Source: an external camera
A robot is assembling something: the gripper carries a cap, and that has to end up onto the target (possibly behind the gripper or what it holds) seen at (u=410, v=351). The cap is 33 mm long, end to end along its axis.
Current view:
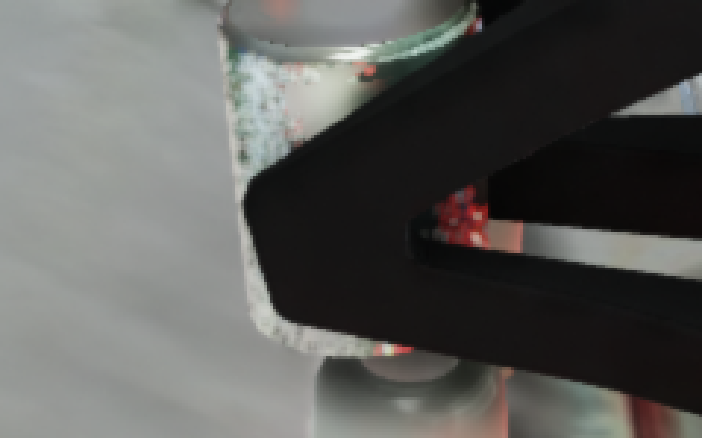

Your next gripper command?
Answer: Tilt the cap's tail end 4° to the right, pivoting on its leading end. Move the cap 4.6 mm to the right and 2.7 mm toward the viewer. Then guide it straight on.
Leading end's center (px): (368, 295)
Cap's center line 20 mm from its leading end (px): (355, 119)
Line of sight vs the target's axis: 60°
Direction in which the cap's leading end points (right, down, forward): [0.08, 0.83, 0.55]
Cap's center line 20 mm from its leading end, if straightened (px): (370, 118)
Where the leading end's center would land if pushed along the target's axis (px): (367, 338)
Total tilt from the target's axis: 4°
